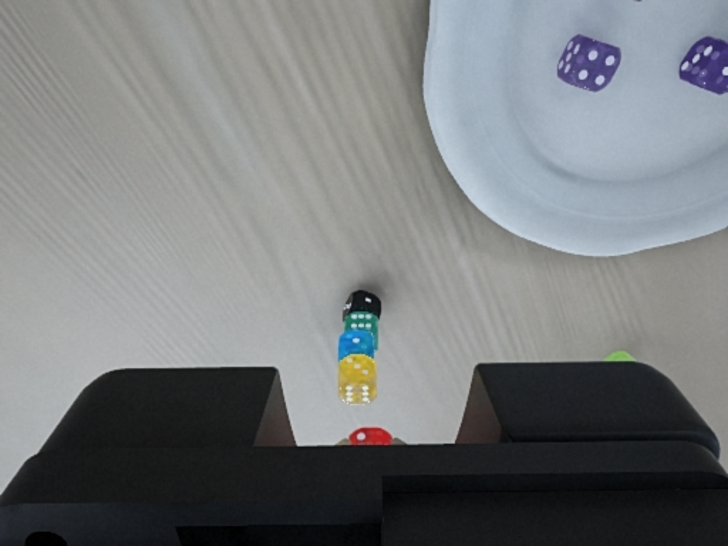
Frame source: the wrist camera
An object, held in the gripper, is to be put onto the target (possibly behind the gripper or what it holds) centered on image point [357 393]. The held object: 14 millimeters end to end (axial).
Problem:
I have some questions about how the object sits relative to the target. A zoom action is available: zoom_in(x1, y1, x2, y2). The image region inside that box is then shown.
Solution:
zoom_in(280, 330, 430, 480)
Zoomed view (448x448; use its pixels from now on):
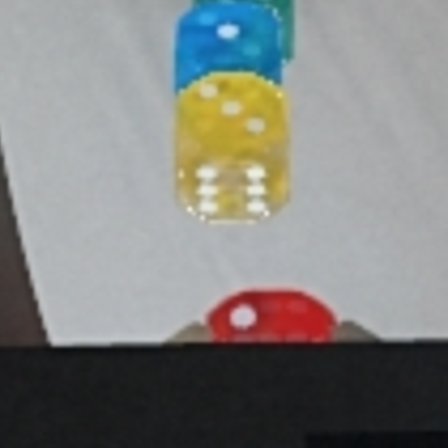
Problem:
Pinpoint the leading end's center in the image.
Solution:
(270, 322)
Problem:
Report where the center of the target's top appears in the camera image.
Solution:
(231, 190)
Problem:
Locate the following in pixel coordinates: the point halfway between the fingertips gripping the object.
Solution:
(263, 356)
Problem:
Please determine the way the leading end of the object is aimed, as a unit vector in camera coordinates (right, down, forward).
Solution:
[-0.01, -0.61, 0.80]
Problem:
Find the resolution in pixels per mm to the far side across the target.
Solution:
5.6
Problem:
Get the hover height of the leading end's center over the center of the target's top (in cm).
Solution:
1.9
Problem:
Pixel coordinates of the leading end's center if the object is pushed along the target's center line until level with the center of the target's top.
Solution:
(268, 189)
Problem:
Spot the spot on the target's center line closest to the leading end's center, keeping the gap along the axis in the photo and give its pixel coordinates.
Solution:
(230, 323)
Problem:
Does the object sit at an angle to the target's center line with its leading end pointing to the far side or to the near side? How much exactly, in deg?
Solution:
3 degrees to the near side
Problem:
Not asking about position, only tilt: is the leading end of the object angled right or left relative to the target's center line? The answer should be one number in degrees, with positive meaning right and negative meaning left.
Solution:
0
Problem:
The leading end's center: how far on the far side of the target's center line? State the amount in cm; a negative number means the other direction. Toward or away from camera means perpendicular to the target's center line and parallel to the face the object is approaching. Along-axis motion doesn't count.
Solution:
0.0
